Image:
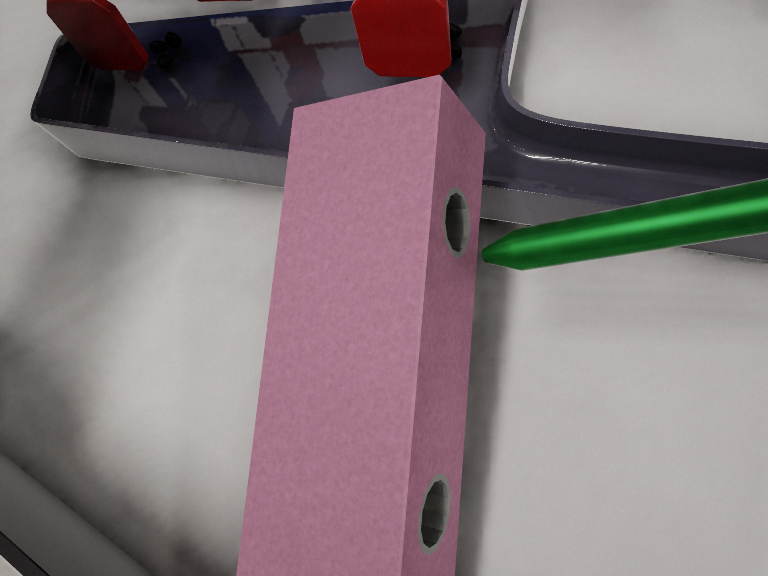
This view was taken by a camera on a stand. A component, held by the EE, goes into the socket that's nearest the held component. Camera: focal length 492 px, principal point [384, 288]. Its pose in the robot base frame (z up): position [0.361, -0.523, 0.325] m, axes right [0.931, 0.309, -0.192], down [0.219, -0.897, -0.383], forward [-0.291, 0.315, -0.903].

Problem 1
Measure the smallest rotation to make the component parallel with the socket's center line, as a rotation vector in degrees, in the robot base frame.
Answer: [2, 3, -8]

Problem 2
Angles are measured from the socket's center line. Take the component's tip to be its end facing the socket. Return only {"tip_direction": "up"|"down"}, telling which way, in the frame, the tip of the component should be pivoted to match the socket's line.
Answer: {"tip_direction": "up"}

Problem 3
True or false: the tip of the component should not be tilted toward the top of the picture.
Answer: False

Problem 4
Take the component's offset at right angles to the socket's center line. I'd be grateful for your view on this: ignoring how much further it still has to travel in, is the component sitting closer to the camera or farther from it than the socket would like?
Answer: closer

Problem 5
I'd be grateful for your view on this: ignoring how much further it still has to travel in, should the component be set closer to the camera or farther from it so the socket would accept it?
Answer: farther

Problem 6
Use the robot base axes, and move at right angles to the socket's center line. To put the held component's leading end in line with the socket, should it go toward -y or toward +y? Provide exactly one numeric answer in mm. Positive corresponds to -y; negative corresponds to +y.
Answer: -7.5

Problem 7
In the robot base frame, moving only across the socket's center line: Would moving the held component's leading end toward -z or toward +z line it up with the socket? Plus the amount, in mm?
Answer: +z, 2.3 mm

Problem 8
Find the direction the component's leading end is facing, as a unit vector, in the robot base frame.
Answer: [-0.91, -0.23, -0.34]

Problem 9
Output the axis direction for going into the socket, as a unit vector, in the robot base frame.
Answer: [-0.95, -0.09, -0.30]
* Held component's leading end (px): [483, 256]
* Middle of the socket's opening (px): [457, 222]
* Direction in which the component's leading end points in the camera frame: [-0.86, 0.14, 0.50]
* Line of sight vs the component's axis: 72°
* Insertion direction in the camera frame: [-0.86, -0.01, 0.52]

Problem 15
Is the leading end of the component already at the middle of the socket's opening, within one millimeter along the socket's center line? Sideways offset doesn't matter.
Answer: No
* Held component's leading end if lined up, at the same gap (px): [485, 221]
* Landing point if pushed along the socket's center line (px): [455, 256]
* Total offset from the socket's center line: 8.0 mm
